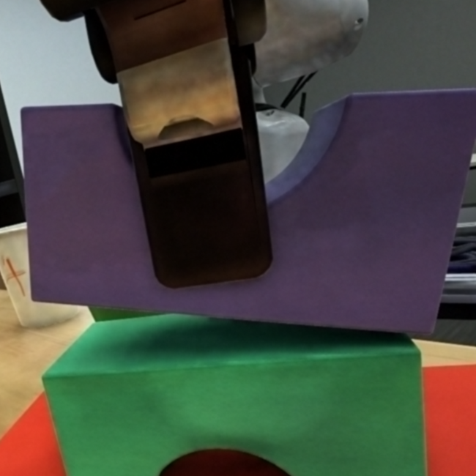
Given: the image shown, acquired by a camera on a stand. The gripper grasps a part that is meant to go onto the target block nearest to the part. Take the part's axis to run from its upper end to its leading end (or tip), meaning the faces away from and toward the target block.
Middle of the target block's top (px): x=212, y=331
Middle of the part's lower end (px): x=214, y=290
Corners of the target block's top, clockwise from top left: x=89, y=320, x=374, y=291, x=427, y=349, x=37, y=374
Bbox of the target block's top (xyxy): [37, 291, 427, 374]
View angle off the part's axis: 73°
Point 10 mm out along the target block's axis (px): x=206, y=290
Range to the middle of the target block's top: 11.2 cm
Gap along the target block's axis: 9.7 mm
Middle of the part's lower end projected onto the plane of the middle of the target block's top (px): x=219, y=330
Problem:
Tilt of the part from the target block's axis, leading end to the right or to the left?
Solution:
Left
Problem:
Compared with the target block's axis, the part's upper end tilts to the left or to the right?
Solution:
Right
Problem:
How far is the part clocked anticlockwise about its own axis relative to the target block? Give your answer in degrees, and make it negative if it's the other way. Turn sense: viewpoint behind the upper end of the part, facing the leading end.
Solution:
2
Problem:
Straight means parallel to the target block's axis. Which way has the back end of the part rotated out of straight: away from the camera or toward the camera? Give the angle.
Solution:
Toward the camera, 2°
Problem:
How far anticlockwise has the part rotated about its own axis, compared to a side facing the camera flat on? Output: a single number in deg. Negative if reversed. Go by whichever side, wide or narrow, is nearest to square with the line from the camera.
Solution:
-1
